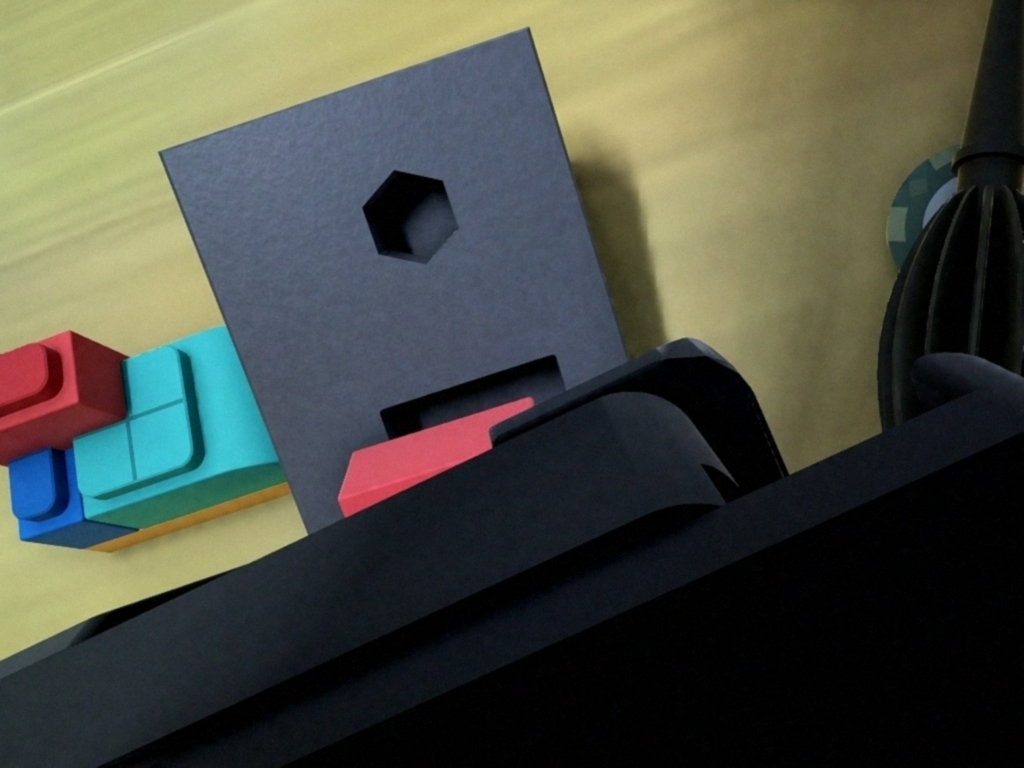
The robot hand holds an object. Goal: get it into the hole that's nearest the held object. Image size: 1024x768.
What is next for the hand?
Tilt the object's rear end 4 deg nearer to the camera, pivoting on its leading end. Move the object 3.9 mm to the right and 5.1 mm nearer to the camera. Then guide it straight in.
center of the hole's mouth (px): (481, 425)
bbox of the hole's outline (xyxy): [378, 353, 583, 495]
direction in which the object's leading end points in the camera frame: [-0.05, -0.28, 0.96]
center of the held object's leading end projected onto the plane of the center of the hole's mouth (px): (457, 452)
